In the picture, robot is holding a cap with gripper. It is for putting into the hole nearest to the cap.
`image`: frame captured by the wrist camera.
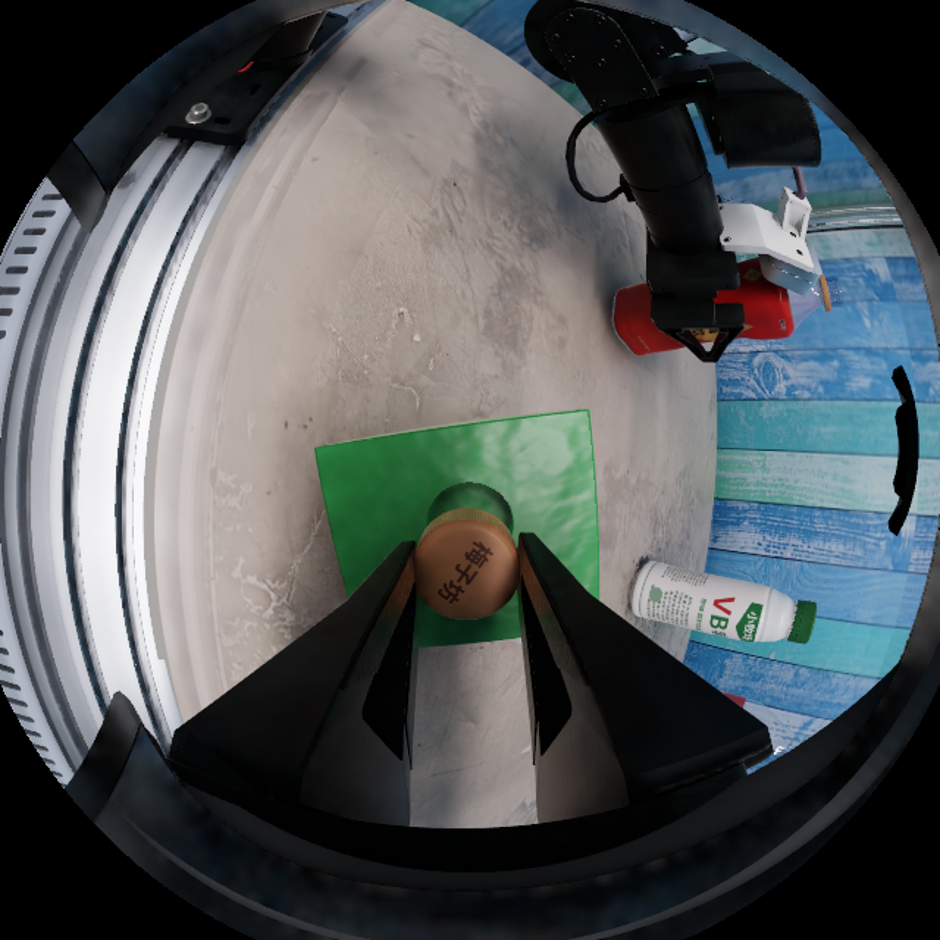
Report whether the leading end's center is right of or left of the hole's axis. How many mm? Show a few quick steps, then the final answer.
Leading end at (466, 555), hole at (469, 525)
Gap along the axis ≈ 23.8 mm
Pushed straight in, it lands at (468, 531)
Its miss has a component of 1.1 px left
Scale that way ≈ 2.72 px/mm
Offset = 1.1 / 2.72 = 0.4 mm
Answer: Left, 0.4 mm
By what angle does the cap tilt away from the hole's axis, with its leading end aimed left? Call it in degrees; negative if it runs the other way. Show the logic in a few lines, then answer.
Leading end at (466, 555)
10 mm back along its center line: (466, 567)
If it were straight, that would be at (466, 569)
The difference has a component of 0.1 px right
At about 3.6 px/mm, that's 0.1 / 3.6 = 0.0 mm
Its tail end leans asin(0.0 / 10) = 0° that way
Answer: 0
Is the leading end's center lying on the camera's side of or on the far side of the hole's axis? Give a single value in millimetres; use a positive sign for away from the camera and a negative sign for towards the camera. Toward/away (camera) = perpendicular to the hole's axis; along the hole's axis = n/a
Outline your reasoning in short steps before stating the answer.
Leading end at (466, 555), hole at (469, 525)
Gap along the axis ≈ 23.8 mm
Pushed straight in, it lands at (468, 531)
Its miss has a component of 5.8 px away from the camera
Scale that way ≈ 2.58 px/mm
Offset = 5.8 / 2.58 = 2.2 mm
Answer: 2.2
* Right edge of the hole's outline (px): (513, 527)
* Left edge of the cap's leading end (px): (417, 552)
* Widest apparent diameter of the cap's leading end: 98 px
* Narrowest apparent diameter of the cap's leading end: 92 px
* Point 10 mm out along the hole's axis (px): (469, 534)
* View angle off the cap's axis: 19°
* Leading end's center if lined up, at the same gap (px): (468, 549)
